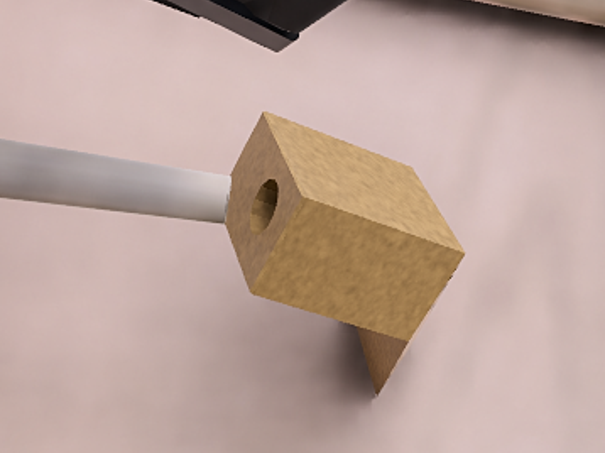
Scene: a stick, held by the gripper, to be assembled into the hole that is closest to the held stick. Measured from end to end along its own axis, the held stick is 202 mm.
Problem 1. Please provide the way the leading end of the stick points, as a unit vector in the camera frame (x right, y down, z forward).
[0.99, 0.13, 0.02]
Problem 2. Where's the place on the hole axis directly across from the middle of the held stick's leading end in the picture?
(228, 194)
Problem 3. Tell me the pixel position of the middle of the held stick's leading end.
(227, 200)
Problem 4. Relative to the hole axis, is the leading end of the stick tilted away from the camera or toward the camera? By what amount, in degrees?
Toward, 25.4°
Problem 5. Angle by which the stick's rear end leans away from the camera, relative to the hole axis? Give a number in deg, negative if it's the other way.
25.4
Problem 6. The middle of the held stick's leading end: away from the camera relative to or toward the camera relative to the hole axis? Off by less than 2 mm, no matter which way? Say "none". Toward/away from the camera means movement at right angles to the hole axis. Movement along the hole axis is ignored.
none
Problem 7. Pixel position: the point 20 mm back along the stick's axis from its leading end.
(105, 183)
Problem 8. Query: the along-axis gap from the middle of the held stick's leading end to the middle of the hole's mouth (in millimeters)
7 mm
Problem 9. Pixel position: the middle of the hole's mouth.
(263, 206)
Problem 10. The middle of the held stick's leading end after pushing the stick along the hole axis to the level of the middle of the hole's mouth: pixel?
(263, 212)
